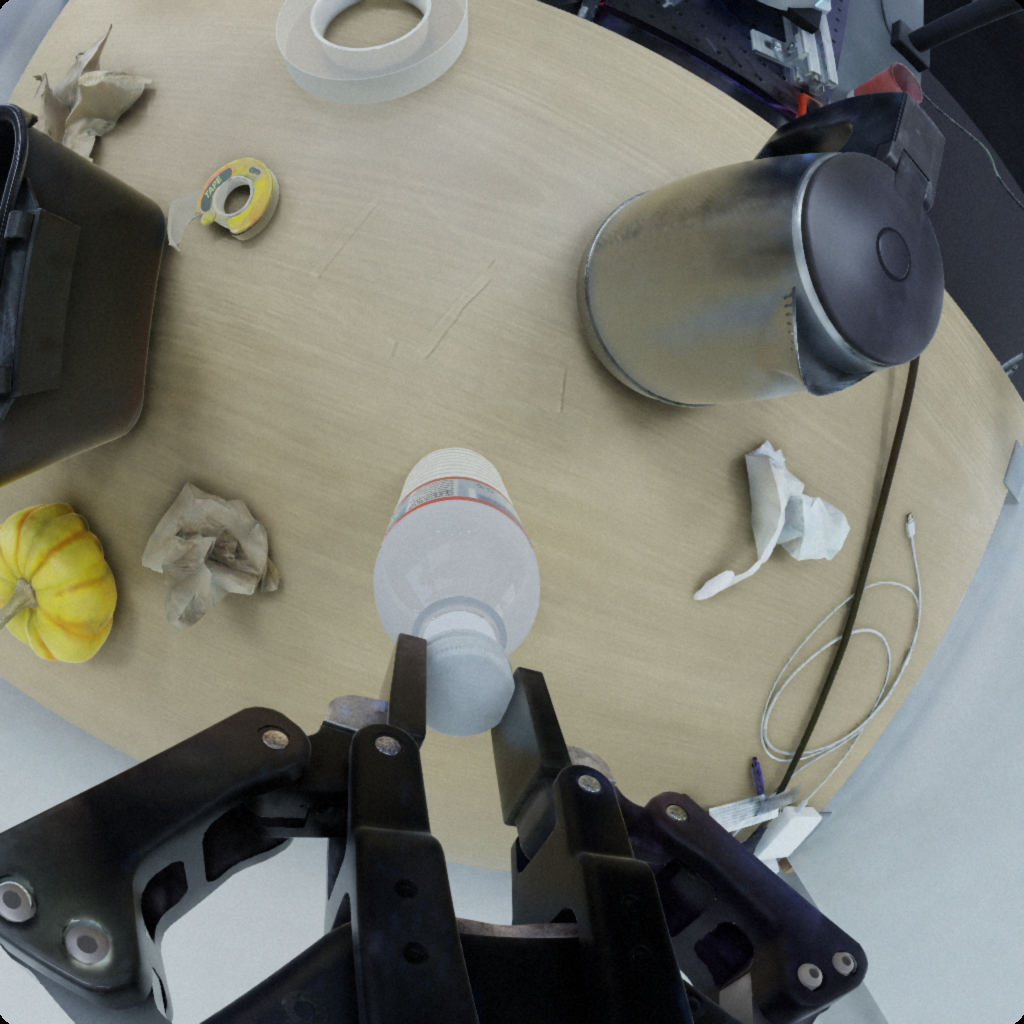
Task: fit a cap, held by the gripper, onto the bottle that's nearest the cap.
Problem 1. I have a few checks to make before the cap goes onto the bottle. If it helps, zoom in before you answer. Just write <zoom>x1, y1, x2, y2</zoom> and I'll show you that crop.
<zoom>370, 580, 550, 760</zoom>
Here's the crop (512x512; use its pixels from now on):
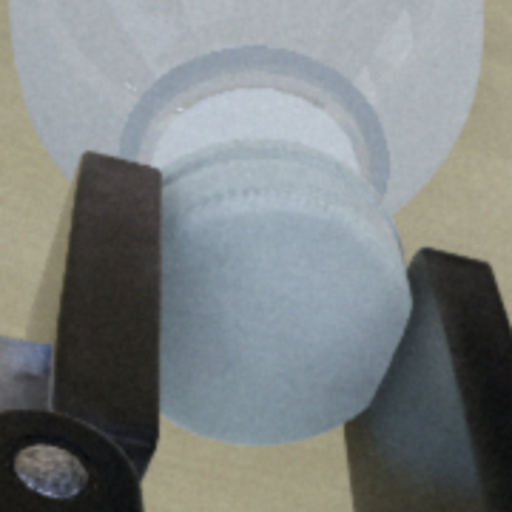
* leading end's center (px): (255, 269)
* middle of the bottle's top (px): (256, 227)
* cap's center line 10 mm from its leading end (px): (262, 323)
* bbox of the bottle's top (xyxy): [145, 132, 366, 314]
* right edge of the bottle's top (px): (367, 222)
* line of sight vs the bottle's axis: 34 deg
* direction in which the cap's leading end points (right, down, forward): [-0.16, -0.19, 0.97]
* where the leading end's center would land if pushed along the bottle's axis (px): (253, 226)
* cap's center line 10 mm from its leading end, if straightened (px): (258, 332)
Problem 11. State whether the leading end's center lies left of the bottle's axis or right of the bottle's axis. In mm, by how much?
0.3 mm left
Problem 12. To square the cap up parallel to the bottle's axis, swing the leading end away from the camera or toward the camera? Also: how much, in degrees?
5 deg toward
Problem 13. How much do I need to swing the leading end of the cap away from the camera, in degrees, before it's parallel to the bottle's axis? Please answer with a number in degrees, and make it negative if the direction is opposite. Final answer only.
-5
